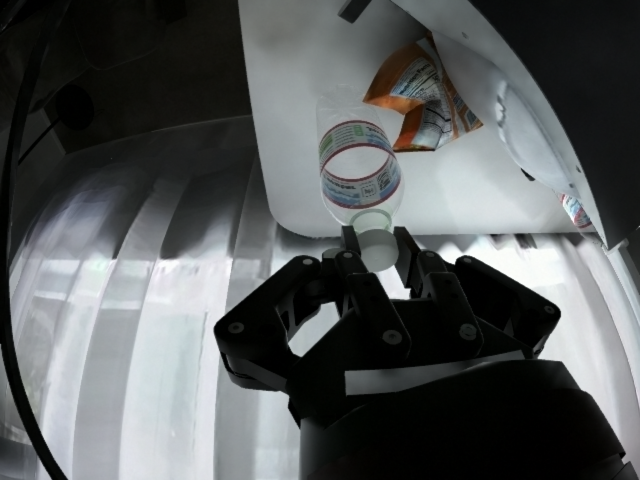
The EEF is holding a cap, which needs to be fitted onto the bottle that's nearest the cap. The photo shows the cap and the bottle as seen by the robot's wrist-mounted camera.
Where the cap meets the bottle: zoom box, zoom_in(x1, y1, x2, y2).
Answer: zoom_in(320, 170, 420, 270)
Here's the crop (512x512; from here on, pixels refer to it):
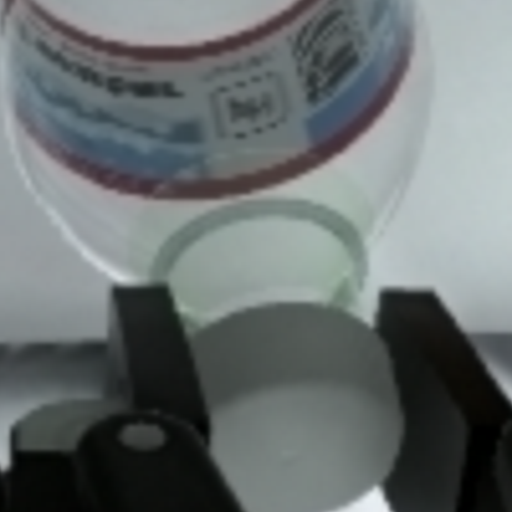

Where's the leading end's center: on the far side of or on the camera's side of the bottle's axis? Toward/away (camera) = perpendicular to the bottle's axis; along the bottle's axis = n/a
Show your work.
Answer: Leading end at (276, 385), bottle at (259, 282)
Gap along the axis ≈ 17.9 mm
Pushed straight on, it lands at (255, 270)
Its miss has a component of 12.5 px towards the camera
Scale that way ≈ 5.07 px/mm
Offset = 12.5 / 5.07 = 2.5 mm
Answer: Camera's side

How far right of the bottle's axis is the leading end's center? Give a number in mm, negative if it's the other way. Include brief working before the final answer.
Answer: Leading end at (276, 385), bottle at (259, 282)
Gap along the axis ≈ 17.9 mm
Pushed straight on, it lands at (255, 270)
Its miss has a component of 2.0 px left
Scale that way ≈ 7.89 px/mm
Offset = 2.0 / 7.89 = 0.3 mm
Answer: -0.3

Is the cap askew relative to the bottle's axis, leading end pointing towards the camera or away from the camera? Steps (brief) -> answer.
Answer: Leading end at (276, 385)
10 mm back along its center line: (288, 450)
If it were straight, that would be at (289, 455)
The difference has a component of 4.7 px towards the camera
At about 4.74 px/mm, that's 4.7 / 4.74 = 1.0 mm
Its rear end leans asin(1.0 / 10) = 6° that way, so its leading end points away from the camera
Answer: Away
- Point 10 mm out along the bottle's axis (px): (271, 344)
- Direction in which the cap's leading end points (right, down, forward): [0.00, -0.73, 0.68]
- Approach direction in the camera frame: [-0.03, -0.79, 0.61]
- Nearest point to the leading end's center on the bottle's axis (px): (281, 396)
